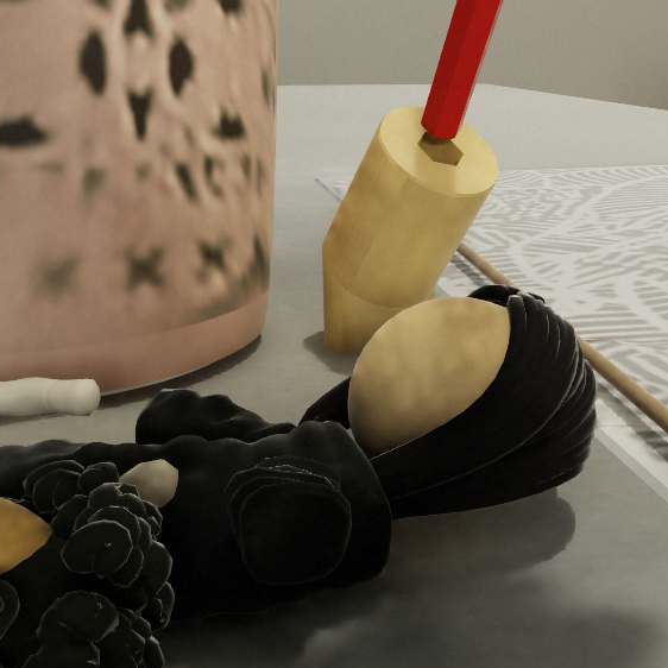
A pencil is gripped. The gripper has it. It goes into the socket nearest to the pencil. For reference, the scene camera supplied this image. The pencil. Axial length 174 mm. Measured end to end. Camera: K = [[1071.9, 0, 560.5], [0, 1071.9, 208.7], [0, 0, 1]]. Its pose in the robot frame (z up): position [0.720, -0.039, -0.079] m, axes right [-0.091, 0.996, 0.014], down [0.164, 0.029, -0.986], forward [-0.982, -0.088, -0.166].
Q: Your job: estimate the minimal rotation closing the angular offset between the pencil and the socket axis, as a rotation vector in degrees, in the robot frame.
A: [-6, -5, 6]
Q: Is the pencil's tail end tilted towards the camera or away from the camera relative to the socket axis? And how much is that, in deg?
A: Towards, 7°
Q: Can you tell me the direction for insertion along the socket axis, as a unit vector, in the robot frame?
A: [-0.39, -0.48, -0.79]
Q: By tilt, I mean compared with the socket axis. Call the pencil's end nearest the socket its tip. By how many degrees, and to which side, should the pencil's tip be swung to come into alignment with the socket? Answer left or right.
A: 8 degrees, left
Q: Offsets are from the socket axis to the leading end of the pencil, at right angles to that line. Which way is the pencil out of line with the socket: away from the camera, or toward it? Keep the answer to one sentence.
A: It is out of line away from the camera.
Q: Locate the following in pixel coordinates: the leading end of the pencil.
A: (440, 127)
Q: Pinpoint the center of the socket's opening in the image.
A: (440, 148)
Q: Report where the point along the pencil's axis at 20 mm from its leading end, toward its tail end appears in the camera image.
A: (469, 36)
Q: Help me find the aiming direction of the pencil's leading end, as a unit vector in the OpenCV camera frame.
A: [-0.31, 0.68, 0.66]
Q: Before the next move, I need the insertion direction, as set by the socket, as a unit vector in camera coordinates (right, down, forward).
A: [-0.45, 0.70, 0.56]
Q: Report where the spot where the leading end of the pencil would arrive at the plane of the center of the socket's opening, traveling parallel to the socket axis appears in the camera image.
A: (434, 139)
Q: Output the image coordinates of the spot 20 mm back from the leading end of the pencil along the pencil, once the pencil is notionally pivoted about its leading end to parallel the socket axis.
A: (488, 37)
